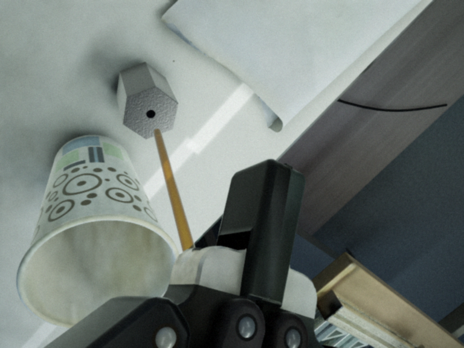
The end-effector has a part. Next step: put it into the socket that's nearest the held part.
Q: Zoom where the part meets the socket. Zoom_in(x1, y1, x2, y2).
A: zoom_in(100, 70, 200, 170)
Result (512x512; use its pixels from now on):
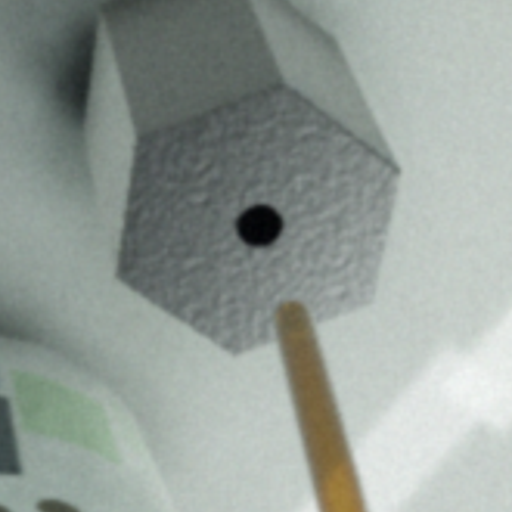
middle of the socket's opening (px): (259, 226)
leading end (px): (291, 317)
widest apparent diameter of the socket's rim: 47 px
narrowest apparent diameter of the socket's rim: 42 px
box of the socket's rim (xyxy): [236, 204, 282, 246]
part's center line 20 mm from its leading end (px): (311, 388)
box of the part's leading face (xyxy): [270, 298, 312, 336]
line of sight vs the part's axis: 23°
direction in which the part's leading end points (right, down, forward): [-0.26, -0.46, 0.85]
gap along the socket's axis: 29.1 mm
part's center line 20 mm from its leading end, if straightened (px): (322, 406)
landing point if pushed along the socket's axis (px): (253, 207)

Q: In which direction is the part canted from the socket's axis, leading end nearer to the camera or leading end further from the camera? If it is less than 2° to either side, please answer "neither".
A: further

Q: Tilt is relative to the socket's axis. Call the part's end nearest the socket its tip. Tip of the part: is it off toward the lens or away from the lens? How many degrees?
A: Away from the lens, 7°

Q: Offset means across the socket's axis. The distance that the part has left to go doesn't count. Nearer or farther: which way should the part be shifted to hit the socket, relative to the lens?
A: Farther

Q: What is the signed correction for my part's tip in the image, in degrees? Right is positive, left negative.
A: -2°

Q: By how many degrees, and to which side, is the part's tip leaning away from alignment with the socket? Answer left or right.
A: 2 degrees, right

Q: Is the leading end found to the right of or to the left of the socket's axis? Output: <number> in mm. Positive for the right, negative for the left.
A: 0.0

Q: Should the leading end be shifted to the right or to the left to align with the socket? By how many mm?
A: 0.0 mm
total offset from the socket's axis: 2.7 mm
